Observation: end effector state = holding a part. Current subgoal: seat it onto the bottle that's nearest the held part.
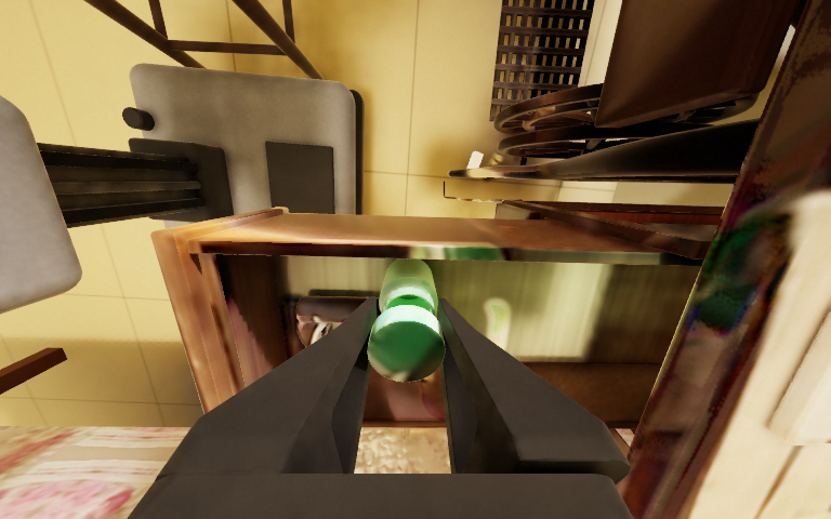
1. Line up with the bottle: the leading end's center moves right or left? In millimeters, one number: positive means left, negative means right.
-0.6

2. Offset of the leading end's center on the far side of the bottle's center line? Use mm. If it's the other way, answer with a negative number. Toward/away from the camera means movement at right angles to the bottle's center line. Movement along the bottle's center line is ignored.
2.0

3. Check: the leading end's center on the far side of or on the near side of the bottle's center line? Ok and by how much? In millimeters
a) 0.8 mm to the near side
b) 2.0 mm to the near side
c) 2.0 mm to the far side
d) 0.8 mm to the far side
c
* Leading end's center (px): (406, 334)
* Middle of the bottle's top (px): (408, 317)
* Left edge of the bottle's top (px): (380, 317)
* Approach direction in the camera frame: [-0.02, -0.31, 0.95]
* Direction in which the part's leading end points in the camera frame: [-0.03, -0.36, 0.93]
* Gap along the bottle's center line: 10.2 mm
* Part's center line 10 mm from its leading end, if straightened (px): (406, 350)
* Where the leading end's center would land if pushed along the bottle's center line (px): (407, 321)
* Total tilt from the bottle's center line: 3.4°
